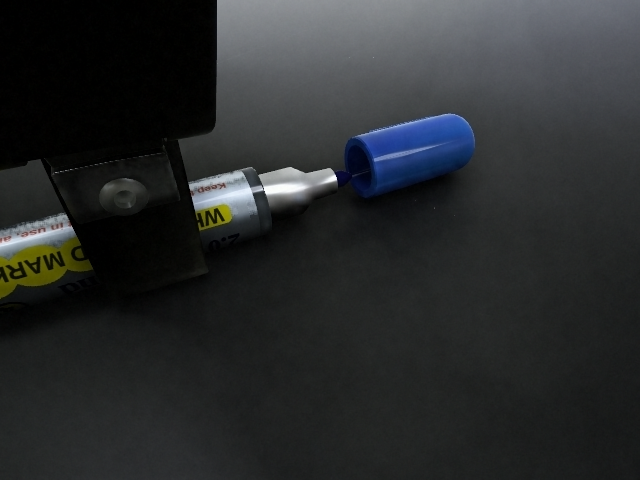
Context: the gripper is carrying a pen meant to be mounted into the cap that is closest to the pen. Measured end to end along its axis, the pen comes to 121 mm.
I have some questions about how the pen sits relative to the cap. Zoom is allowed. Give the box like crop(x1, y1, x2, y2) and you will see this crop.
crop(280, 100, 420, 240)
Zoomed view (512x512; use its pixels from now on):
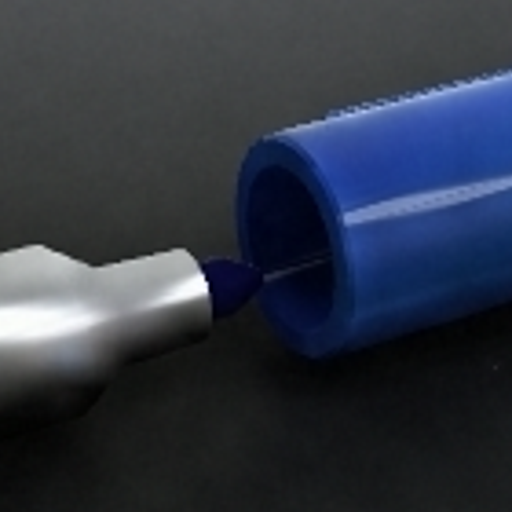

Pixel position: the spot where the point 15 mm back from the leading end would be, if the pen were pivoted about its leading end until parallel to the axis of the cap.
[86, 326]

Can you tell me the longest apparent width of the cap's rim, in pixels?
173 px

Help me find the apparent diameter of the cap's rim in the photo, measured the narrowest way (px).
79 px

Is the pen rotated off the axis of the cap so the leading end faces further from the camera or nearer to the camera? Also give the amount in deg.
0°

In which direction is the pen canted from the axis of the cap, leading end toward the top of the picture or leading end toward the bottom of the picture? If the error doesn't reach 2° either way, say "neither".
neither

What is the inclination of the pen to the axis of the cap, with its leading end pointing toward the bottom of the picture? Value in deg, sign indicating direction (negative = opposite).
1

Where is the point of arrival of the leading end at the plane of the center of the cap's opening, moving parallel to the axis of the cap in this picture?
[284, 269]

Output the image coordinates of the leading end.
[262, 276]

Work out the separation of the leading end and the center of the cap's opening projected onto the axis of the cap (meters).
0.002 m

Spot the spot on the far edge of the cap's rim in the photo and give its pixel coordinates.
[252, 261]

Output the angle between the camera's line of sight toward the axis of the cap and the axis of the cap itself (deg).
63°

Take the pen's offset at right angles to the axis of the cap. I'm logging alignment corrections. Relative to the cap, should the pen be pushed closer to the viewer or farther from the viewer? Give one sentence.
It should be pushed closer to the viewer.

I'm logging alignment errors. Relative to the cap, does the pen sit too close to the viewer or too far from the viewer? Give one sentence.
It sits too far from the viewer.

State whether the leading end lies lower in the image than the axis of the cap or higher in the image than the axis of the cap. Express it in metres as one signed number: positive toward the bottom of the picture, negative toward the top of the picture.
0.001

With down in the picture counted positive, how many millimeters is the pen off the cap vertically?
1 mm

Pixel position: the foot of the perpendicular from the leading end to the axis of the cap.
[266, 257]

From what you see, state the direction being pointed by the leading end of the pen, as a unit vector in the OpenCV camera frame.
[0.90, -0.29, 0.32]

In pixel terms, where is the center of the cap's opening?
[288, 250]

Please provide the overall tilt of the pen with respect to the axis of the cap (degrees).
1°
